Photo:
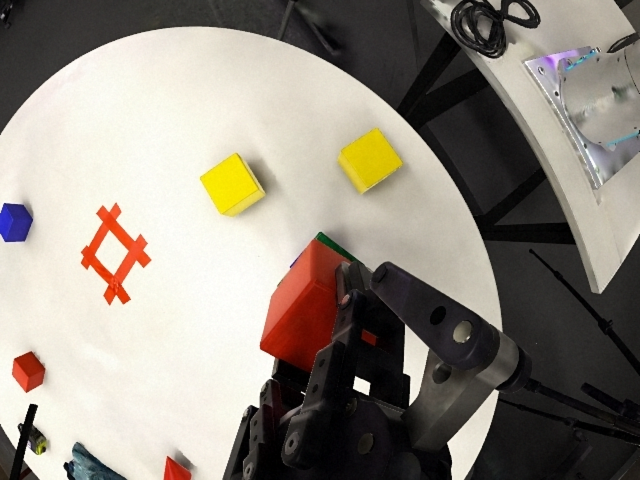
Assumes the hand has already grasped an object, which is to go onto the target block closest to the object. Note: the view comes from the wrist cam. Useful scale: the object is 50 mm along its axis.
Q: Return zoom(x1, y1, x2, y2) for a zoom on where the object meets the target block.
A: zoom(240, 190, 420, 370)
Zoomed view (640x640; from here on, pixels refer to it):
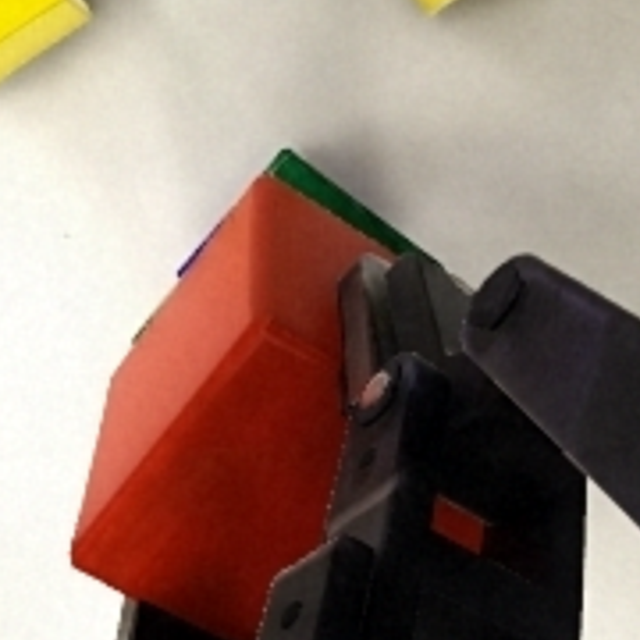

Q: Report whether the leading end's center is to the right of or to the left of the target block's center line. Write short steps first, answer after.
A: Leading end at x=299, y=350, target block at x=307, y=332
Gap along the axis ≈ 18.7 mm
Pushed straight on, it lands at x=296, y=332
Its miss has a component of 10.4 px to the left
Scale that way ≈ 5.2 px/mm
Offset = 10.4 / 5.2 = 2.0 mm
Final answer: Left

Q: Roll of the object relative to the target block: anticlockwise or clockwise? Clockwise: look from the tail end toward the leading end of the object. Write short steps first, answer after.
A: Across its leading end, its midline runs from x=179, y=278 to x=410, y=415
Matched to the target block, that would run from x=187, y=268 to x=401, y=424
So it's rolled about 6° anticlockwise
Final answer: Anticlockwise

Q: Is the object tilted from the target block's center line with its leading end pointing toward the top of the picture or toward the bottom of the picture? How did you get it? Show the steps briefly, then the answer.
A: Leading end at x=299, y=350
50 mm back along its center line: x=305, y=537
If it were straight, that would be at x=307, y=420
The difference has a component of 123.9 px toward the bottom of the picture
At about 7.16 px/mm, that's 123.9 / 7.16 = 17.3 mm
Its tail end leans asin(17.3 / 50) = 20° that way, so its leading end points toward the top of the picture
Final answer: Up
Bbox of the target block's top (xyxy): [126, 151, 486, 504]
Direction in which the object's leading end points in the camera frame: [-0.01, -0.37, 0.93]
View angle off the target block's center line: 10 degrees
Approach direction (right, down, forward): [-0.01, -0.02, 1.00]
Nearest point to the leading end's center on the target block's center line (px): x=310, y=350
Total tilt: 20 degrees
